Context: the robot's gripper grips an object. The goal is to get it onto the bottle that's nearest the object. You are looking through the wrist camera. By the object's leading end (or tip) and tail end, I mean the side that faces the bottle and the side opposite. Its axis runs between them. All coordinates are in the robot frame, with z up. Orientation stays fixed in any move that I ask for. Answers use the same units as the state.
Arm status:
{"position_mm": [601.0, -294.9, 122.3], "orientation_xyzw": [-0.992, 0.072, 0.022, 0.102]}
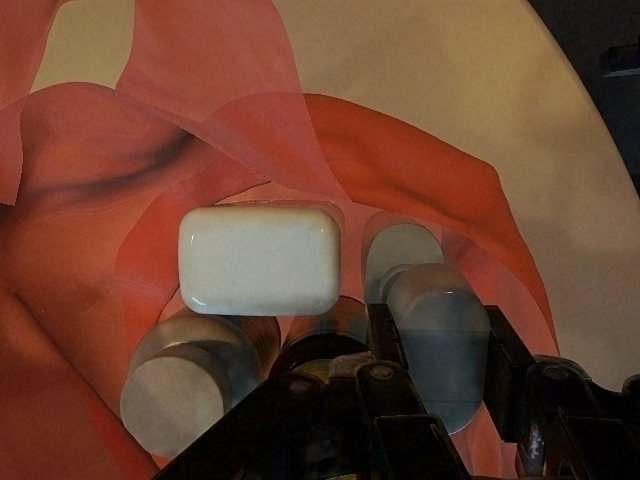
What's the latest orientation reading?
[-0.992, 0.072, 0.022, 0.102]

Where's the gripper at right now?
[601.0, -294.9, 122.3]

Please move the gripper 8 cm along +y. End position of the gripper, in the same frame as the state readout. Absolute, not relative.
[601.0, -214.9, 122.3]
